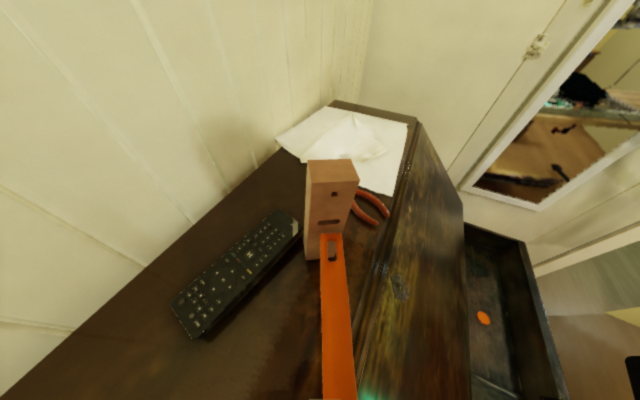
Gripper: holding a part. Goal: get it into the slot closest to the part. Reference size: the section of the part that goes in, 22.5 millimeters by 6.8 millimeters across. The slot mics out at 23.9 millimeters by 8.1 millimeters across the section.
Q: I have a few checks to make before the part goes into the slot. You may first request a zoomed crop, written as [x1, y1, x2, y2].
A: [290, 200, 410, 320]
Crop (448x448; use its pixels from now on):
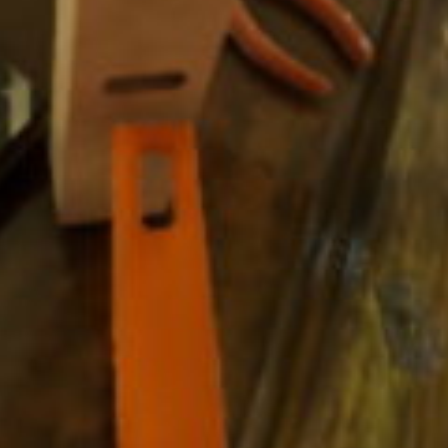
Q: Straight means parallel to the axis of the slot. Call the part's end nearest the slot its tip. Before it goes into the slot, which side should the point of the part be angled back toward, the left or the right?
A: It should be angled back toward the left.
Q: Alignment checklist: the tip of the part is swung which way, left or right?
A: right
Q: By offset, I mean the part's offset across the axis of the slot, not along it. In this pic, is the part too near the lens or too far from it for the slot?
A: Too far
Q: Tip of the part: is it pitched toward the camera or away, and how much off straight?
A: Away, 7°
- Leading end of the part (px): (152, 127)
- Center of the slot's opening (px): (144, 83)
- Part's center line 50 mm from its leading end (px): (164, 310)
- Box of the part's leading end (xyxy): [112, 120, 192, 134]
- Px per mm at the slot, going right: 3.7
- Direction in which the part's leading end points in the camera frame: [-0.01, -0.69, 0.73]
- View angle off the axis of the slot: 57°
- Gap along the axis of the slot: 8.6 mm
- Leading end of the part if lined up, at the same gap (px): (150, 109)
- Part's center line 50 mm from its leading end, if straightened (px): (195, 315)
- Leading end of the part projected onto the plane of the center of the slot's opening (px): (145, 101)
